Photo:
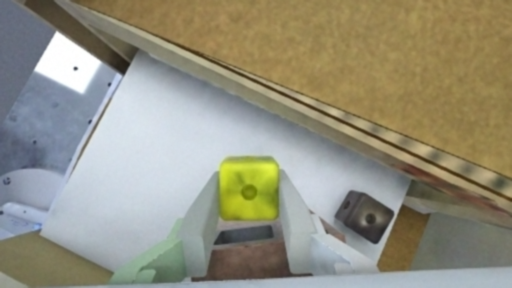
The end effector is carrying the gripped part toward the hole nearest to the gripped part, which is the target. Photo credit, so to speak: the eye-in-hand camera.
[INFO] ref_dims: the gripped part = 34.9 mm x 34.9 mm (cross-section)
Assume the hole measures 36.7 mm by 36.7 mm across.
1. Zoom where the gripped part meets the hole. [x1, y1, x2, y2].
[190, 140, 310, 260]
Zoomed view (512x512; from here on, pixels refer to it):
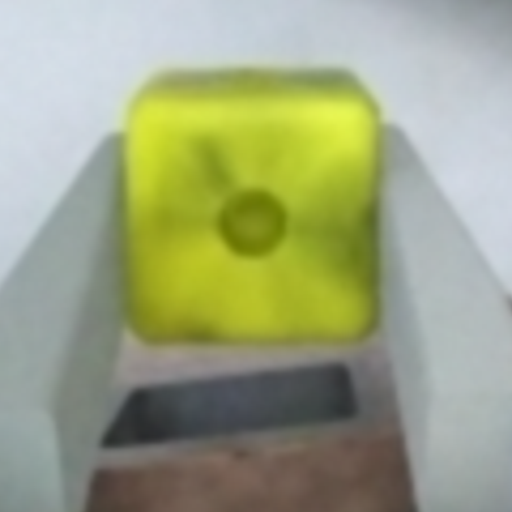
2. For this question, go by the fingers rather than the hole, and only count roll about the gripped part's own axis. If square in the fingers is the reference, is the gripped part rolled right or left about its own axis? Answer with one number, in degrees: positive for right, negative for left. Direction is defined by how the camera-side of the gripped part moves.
+2
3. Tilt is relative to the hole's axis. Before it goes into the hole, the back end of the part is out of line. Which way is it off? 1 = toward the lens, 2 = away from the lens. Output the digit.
1
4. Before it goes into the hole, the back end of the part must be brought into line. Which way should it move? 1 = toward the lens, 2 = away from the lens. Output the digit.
2
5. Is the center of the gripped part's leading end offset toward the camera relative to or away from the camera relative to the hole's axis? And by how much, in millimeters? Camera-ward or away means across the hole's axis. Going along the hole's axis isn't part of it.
Unclear from this view: probably between 10.0 mm toward and 2.0 mm away. I'd look again from closer, or from another side.
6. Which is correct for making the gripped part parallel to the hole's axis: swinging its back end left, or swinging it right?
left
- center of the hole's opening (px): [234, 401]
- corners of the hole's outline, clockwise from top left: [132, 388], [346, 361], [361, 418], [95, 451]
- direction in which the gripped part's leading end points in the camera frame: [-0.01, 1.00, 0.08]
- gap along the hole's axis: 14.4 mm
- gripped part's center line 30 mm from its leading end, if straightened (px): [229, 110]
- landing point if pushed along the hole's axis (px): [263, 404]
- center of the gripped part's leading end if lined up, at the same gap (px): [223, 306]
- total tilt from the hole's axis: 13 degrees
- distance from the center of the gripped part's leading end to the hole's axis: 6.1 mm
